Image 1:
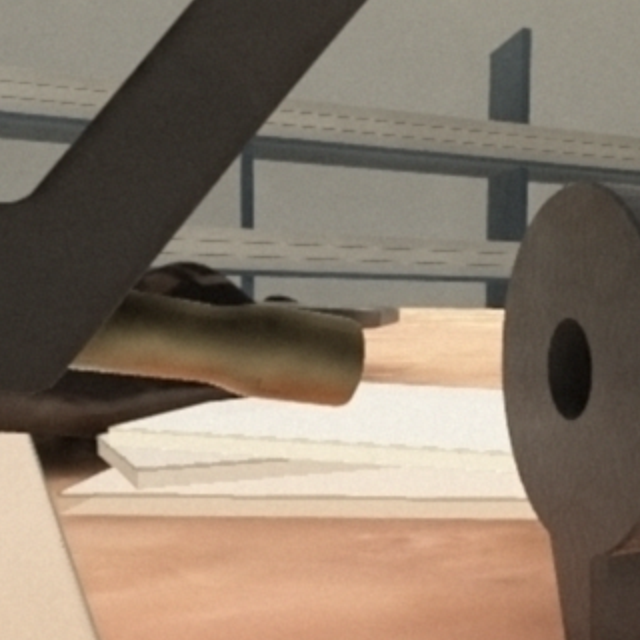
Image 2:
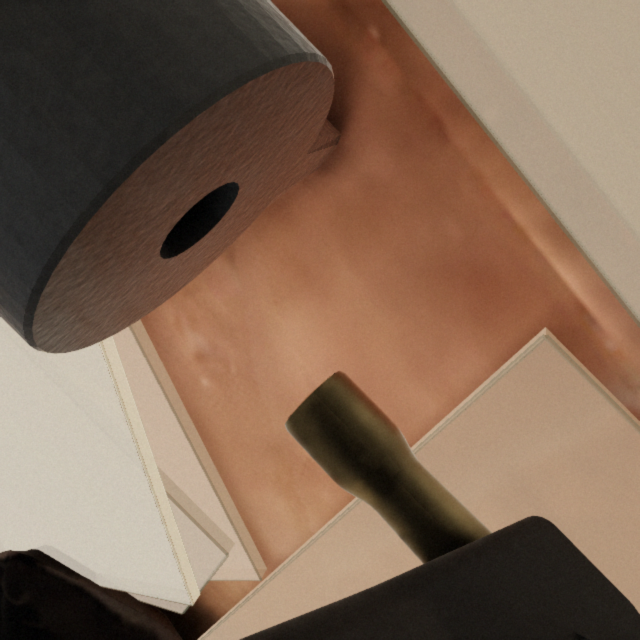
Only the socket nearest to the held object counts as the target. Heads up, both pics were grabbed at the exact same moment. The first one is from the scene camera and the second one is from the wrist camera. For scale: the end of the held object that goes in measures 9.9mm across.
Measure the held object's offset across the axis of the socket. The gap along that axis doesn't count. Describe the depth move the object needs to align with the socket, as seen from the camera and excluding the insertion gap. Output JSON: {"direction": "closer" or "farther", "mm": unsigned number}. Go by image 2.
{"direction": "closer", "mm": 3.3}
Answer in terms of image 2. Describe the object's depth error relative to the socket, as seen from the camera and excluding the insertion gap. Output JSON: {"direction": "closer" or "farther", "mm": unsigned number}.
{"direction": "farther", "mm": 3.3}
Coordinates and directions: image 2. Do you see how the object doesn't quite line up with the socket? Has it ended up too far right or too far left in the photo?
It's ended up too far left.
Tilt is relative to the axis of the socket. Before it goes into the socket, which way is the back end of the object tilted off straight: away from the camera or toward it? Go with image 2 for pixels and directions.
The back end is tilted 13° toward the camera.
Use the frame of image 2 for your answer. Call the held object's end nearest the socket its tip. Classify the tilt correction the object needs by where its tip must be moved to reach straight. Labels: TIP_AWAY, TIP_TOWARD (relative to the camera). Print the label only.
TIP_TOWARD
